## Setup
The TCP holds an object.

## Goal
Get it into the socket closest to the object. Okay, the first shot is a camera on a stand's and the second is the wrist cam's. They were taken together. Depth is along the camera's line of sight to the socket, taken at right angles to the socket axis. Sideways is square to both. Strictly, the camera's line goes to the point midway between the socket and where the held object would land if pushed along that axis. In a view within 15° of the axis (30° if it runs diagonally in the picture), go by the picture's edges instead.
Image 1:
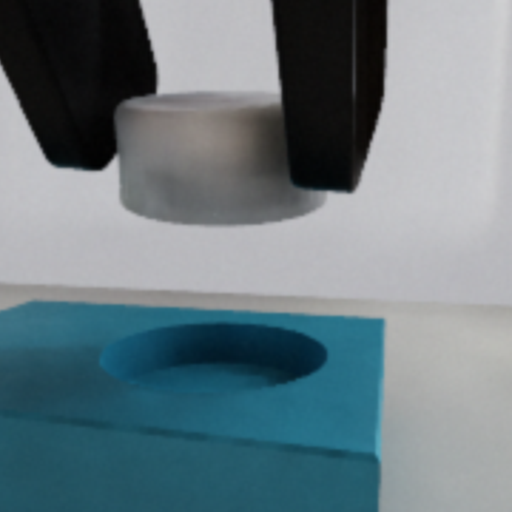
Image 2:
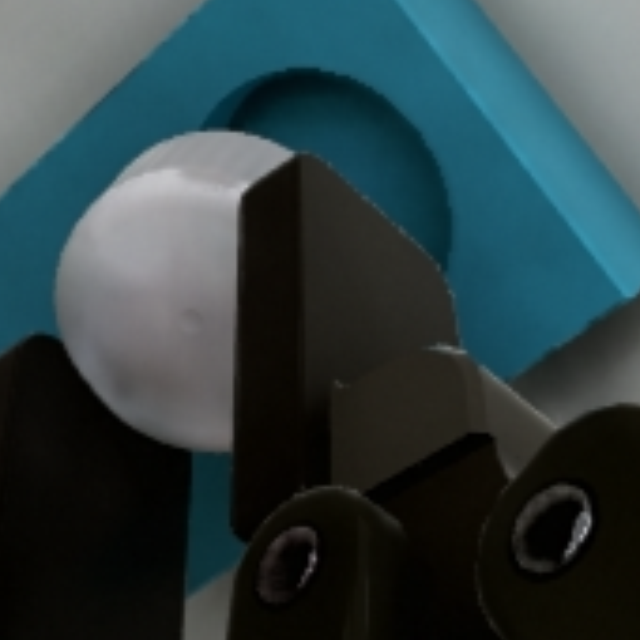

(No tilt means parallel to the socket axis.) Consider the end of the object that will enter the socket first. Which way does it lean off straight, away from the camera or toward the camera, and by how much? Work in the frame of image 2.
Away from the camera, 6°
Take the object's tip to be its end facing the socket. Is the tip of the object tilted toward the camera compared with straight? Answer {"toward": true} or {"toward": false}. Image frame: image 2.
{"toward": false}
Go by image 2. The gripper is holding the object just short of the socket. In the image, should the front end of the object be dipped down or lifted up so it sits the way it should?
down
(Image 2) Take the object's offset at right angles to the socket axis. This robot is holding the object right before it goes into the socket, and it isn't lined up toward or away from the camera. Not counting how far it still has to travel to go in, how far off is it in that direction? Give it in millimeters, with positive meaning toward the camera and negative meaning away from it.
+2.3 mm
